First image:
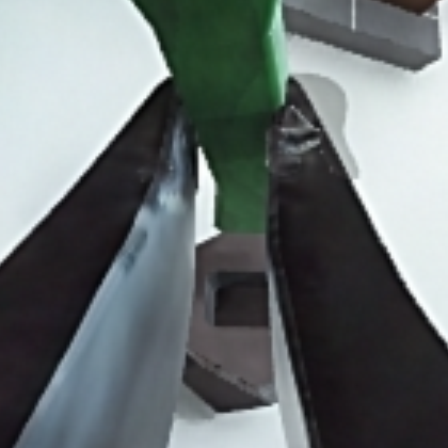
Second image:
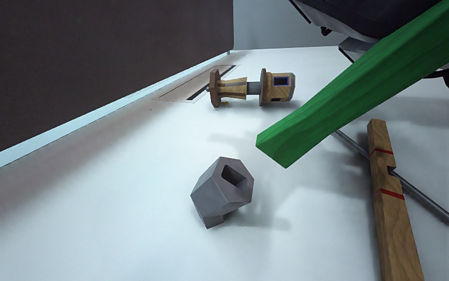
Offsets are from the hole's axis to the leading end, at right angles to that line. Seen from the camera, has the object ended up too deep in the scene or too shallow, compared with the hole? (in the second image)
Too shallow
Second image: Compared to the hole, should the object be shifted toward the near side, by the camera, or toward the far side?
Toward the far side, 8 mm.
